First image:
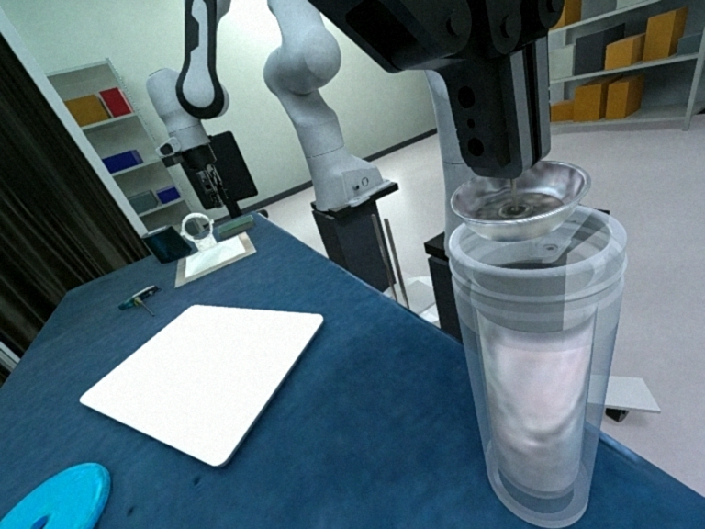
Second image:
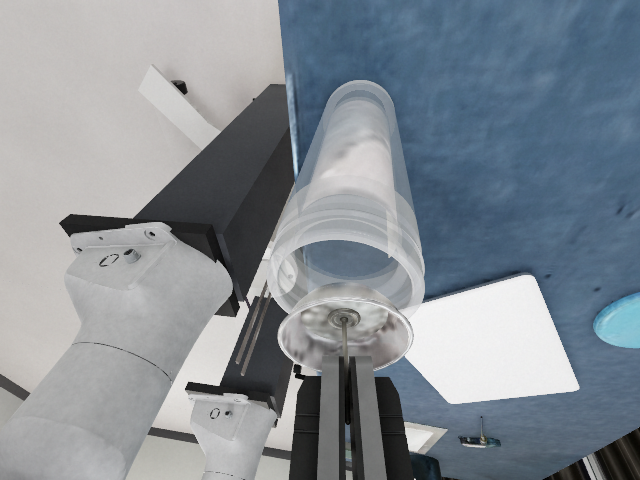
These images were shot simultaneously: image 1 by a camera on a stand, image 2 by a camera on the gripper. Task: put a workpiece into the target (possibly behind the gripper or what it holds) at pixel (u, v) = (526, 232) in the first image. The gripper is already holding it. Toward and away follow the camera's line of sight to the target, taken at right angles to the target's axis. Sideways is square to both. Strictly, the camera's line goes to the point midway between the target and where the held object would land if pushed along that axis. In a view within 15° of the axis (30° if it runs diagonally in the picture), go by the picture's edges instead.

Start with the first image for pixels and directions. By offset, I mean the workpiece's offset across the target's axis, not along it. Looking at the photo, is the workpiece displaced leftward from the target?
Yes

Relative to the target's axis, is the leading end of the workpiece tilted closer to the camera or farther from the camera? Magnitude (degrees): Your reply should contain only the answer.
farther, 7 degrees

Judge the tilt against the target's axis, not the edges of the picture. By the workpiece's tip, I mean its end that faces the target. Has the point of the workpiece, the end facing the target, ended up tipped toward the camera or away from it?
Away from it

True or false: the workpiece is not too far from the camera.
False

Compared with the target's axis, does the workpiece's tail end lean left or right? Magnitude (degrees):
left, 3 degrees

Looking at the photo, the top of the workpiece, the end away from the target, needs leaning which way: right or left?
right
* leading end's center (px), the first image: [516, 221]
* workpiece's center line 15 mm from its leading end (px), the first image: [513, 188]
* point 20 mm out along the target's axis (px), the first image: [526, 185]
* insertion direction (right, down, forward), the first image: [0.27, 0.84, 0.47]
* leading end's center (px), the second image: [343, 308]
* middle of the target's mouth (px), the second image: [342, 292]
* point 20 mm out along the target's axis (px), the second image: [336, 337]
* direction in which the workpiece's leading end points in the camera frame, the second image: [0.03, -0.64, 0.77]
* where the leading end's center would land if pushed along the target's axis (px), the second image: [344, 298]
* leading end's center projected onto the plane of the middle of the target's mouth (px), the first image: [517, 231]
